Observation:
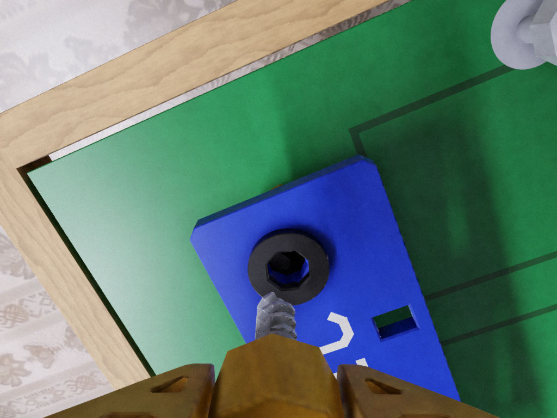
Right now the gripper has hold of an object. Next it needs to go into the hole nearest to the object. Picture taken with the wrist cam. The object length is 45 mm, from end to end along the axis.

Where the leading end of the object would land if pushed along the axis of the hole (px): (276, 285)
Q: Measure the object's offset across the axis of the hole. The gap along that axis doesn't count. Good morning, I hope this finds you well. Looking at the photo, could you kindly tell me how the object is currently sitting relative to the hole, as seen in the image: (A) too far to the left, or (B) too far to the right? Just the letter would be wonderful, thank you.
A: A
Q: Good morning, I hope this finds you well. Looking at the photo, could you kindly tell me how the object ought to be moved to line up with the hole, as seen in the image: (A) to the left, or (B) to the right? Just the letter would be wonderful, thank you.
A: B
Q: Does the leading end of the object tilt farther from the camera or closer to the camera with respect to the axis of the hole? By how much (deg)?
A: Closer, 1 degree
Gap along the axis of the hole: 11 mm
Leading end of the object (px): (275, 306)
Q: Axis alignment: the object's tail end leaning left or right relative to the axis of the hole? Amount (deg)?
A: Right, 1 degree
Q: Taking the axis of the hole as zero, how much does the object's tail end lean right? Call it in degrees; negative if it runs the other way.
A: 1
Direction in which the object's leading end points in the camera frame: [0.00, -0.35, 0.94]
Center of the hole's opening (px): (288, 270)
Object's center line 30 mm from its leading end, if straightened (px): (273, 388)
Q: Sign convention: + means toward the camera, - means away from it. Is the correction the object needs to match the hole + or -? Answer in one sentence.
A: The correction is +.
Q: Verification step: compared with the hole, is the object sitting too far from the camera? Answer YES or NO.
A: YES
